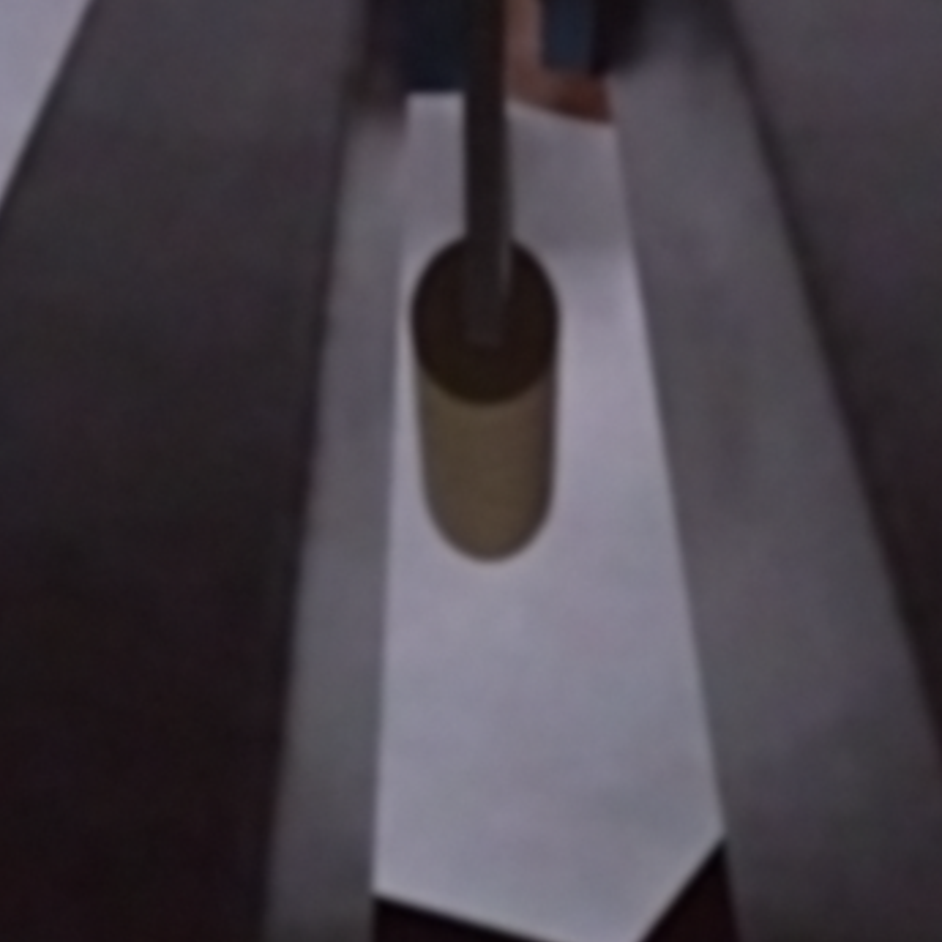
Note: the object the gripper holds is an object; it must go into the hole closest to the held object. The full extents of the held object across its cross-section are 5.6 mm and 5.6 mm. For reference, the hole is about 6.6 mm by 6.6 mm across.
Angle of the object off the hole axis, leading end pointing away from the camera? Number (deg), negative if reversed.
1
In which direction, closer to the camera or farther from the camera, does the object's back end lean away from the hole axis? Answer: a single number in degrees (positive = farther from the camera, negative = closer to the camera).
-1
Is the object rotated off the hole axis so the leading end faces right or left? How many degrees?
left, 1°
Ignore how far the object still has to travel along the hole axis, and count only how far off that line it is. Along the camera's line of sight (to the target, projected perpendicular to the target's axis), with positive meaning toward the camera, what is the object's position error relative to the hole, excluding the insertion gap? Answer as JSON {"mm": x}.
{"mm": 2.1}
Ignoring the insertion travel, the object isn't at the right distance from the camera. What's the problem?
It's too close to the camera.
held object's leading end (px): [486, 322]
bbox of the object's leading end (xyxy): [464, 297, 507, 347]
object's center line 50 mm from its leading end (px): [485, 100]
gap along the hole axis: 1.7 mm
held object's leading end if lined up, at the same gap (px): [484, 305]
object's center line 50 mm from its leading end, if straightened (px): [481, 93]
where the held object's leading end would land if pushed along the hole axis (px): [486, 328]
